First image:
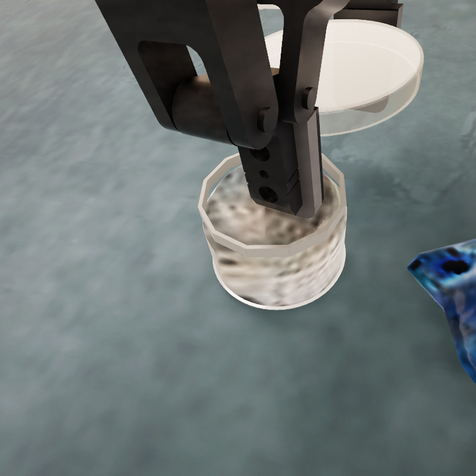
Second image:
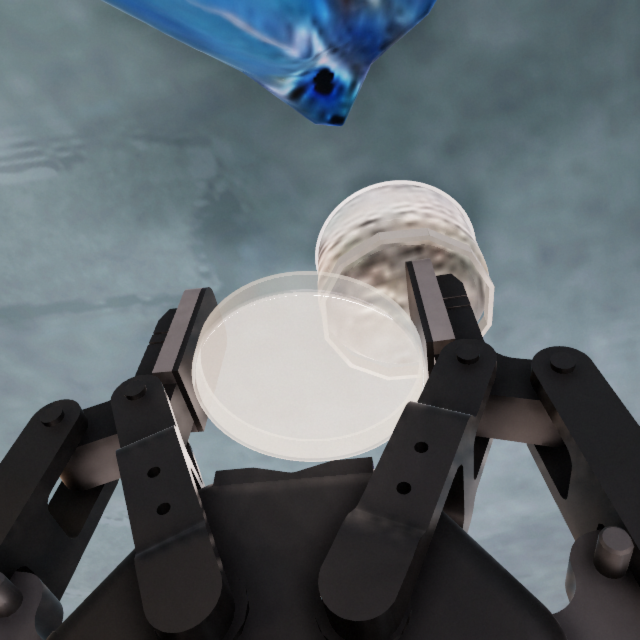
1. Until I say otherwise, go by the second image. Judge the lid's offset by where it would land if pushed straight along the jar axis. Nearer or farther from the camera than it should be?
nearer
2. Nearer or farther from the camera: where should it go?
farther
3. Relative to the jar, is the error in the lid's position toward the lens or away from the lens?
Toward the lens
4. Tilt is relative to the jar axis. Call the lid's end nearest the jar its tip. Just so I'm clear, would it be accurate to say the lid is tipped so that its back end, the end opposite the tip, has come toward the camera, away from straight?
No
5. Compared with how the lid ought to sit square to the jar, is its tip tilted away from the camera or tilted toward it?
Toward it
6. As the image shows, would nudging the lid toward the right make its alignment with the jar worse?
No
